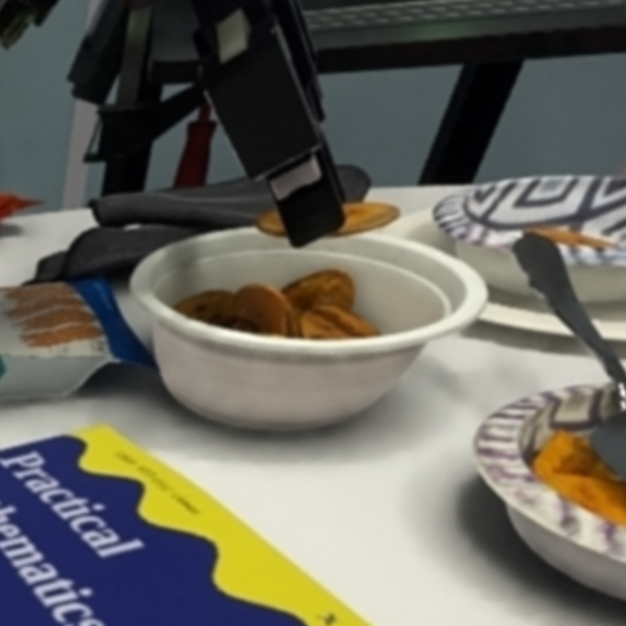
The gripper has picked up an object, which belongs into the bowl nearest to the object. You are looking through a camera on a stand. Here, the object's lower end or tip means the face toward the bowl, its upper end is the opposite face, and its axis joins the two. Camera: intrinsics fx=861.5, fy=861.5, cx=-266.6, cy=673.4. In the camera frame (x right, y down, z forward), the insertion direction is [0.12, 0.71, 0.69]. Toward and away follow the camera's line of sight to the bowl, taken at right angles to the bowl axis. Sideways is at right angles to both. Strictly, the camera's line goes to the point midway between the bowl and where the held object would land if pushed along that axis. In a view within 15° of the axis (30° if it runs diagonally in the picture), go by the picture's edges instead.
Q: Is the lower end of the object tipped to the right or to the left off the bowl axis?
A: right

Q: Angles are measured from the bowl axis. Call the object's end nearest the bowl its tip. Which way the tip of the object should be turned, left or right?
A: It should be turned to the left.

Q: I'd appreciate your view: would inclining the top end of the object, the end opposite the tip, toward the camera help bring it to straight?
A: No

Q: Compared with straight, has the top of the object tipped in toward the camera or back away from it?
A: It has tipped 6 degrees in toward the camera.

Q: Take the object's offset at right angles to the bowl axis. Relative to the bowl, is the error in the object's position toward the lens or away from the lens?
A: Toward the lens

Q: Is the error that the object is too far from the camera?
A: No

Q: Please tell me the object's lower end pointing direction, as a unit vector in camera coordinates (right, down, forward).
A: [0.26, 0.68, 0.69]

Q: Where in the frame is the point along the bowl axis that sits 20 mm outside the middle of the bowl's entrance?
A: [312, 237]

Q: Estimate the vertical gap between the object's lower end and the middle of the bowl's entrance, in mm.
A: 28.6 mm

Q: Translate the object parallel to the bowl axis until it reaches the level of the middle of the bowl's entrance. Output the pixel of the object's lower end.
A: [303, 287]
